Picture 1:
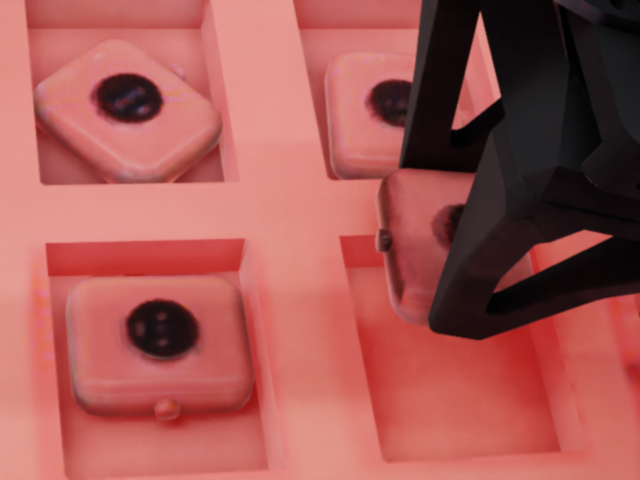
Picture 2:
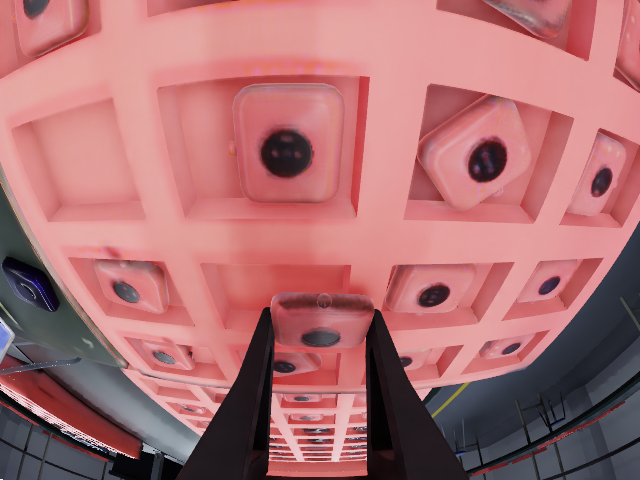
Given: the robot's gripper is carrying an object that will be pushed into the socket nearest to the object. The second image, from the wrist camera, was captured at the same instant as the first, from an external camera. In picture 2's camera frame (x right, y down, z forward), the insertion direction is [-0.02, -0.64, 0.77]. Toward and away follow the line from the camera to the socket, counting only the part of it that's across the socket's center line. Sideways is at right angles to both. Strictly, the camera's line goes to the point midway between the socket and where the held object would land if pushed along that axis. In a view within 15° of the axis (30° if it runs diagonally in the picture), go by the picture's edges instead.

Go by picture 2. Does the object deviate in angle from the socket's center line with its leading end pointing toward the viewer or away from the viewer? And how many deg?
4.6 degrees toward
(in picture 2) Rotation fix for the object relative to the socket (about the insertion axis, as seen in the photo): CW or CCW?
CCW
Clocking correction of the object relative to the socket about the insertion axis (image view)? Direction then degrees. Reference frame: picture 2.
CCW 2.6 deg
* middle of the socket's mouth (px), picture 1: [459, 340]
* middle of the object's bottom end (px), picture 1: [450, 257]
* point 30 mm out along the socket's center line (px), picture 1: [492, 267]
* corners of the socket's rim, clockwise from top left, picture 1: [337, 234], [529, 230], [588, 452], [382, 463]
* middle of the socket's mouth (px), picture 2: [278, 302]
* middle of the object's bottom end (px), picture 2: [321, 314]
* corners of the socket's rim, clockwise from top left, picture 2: [199, 262], [353, 263], [343, 331], [223, 329]
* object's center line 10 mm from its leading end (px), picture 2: [321, 335]
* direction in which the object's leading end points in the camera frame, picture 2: [0.00, -0.70, 0.72]
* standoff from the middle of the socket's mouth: 7 mm
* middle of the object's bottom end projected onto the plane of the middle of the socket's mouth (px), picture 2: [320, 302]
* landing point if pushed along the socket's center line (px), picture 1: [444, 273]
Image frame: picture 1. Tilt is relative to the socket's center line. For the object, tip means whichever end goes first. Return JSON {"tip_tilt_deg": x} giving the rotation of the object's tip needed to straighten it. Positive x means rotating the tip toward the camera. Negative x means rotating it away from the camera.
{"tip_tilt_deg": -1.9}
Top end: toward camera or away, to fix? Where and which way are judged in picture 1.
toward
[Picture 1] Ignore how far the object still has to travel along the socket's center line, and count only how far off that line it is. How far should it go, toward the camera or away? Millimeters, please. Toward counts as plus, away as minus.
+16 mm
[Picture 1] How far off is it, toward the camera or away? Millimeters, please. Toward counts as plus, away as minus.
-16 mm
